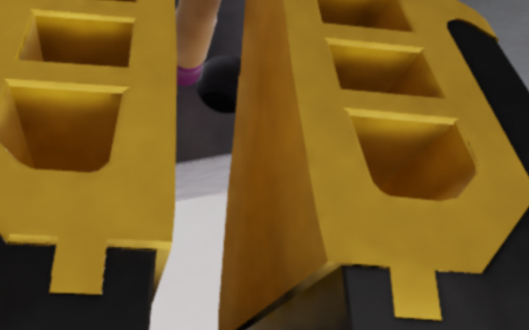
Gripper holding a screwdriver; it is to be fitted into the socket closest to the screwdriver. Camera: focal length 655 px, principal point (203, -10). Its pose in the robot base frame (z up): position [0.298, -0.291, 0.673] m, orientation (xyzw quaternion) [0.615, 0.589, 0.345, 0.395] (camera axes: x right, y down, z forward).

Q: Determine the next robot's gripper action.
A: Swing the screwdriver's rear end 5 deg closer to the camera, pivoting on its leading end. Shift the screwdriver 10 mm right. Then slide it straight in.
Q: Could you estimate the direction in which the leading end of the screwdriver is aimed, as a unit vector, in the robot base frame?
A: [0.98, -0.19, 0.08]
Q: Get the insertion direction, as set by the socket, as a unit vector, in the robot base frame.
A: [0.99, -0.15, 0.00]
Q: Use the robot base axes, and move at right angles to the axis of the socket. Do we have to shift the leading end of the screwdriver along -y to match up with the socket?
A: No
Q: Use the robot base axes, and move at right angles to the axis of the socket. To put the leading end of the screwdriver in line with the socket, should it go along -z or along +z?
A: +z
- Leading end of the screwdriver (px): (183, 70)
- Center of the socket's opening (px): (226, 83)
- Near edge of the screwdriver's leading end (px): (178, 86)
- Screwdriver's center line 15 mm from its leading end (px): (190, 40)
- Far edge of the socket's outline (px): (233, 56)
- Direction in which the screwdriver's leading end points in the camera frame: [-0.12, 0.51, 0.85]
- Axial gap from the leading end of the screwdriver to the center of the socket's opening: 2 mm
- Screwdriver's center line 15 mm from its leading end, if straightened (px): (187, 45)
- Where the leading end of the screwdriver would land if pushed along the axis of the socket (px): (182, 73)
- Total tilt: 5 deg
